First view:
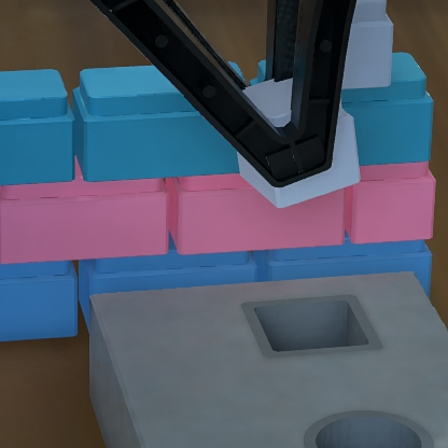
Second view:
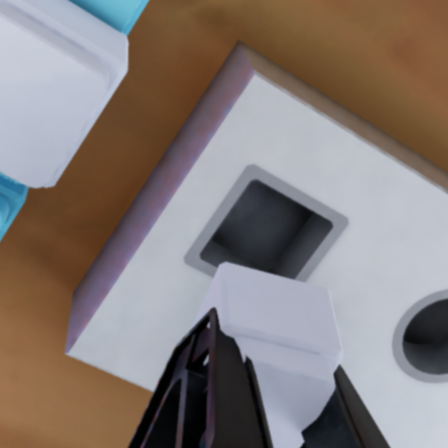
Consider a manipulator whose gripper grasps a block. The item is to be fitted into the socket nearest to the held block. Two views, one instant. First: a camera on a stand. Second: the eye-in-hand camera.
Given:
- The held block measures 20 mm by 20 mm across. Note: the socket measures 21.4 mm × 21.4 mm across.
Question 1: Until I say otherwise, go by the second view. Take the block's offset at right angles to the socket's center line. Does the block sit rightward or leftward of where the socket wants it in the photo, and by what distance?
Leftward, 6.1 mm
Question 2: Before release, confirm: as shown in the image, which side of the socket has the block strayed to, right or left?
Left
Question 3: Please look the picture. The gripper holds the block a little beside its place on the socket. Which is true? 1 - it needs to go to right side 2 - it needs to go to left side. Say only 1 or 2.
1
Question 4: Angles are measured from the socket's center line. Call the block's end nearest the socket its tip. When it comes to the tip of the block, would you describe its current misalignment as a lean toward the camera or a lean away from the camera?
Toward
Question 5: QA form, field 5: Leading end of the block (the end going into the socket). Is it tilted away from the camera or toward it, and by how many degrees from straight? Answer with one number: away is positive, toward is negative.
-7°
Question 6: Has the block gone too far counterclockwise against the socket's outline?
Yes
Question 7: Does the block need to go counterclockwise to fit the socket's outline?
No
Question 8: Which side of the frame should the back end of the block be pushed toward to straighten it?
Right
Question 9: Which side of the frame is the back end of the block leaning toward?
Left
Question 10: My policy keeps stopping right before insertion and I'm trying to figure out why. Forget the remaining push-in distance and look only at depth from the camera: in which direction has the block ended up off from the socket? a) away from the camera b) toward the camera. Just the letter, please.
b
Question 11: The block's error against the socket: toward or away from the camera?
Toward
